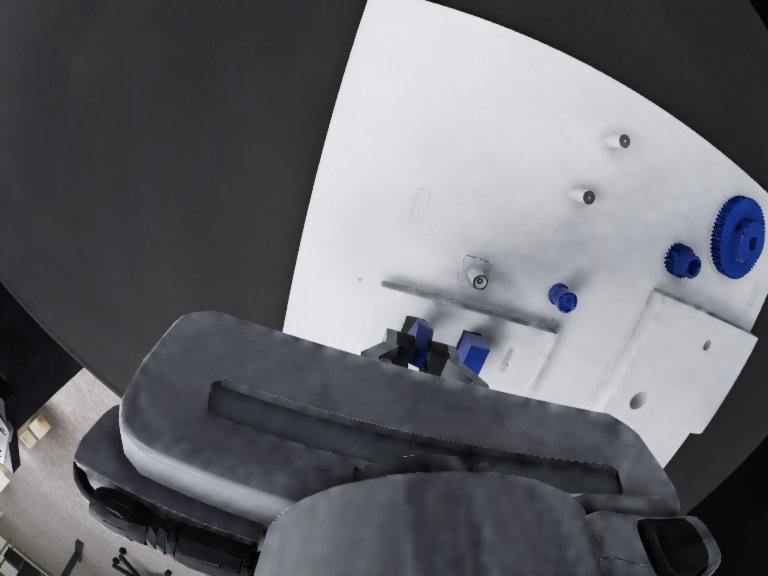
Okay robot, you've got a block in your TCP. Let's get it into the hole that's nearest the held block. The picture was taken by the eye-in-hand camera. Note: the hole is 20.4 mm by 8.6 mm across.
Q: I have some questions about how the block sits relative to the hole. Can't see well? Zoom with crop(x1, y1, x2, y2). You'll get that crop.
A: crop(350, 270, 460, 380)
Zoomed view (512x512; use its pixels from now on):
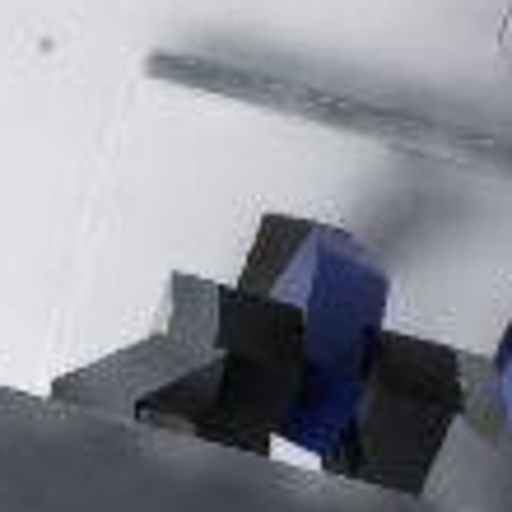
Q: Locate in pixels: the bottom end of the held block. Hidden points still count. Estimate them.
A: [301, 293]
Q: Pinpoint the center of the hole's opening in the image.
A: [281, 303]
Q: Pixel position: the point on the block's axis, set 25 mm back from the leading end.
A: [309, 397]
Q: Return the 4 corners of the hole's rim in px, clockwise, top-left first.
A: [273, 225], [338, 242], [288, 378], [225, 362]
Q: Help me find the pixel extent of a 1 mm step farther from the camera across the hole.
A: 7.0
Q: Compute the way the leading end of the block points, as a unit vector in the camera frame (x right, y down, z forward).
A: [0.03, -0.35, 0.94]
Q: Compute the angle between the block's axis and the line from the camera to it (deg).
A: 27.5°
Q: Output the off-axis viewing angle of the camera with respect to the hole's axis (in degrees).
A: 28.2°
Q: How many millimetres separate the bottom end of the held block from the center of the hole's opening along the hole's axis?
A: 6.7 mm
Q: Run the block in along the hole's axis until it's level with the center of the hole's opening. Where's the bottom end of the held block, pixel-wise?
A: [298, 268]
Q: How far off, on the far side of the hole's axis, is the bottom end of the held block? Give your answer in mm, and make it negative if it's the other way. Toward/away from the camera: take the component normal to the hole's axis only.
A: -4.8
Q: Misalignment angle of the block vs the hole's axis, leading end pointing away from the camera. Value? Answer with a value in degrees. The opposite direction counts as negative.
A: 0.4
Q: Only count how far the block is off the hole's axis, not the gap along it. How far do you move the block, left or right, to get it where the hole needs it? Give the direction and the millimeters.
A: 2.6 mm left
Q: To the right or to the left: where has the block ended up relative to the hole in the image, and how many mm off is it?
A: To the right, 2.6 mm
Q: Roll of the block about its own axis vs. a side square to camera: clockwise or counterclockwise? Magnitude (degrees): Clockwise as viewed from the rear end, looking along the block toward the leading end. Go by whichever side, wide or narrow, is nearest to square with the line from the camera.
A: clockwise, 35.7°
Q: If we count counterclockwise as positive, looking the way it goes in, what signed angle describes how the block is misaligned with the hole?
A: -13.6°
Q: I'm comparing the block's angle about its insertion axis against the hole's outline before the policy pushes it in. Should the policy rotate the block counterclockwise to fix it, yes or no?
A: Yes.
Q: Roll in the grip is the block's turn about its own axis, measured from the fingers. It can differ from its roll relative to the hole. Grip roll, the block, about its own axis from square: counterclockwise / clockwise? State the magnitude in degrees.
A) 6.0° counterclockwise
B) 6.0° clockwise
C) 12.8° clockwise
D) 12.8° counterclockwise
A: C
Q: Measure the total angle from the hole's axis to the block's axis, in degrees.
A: 0.9°
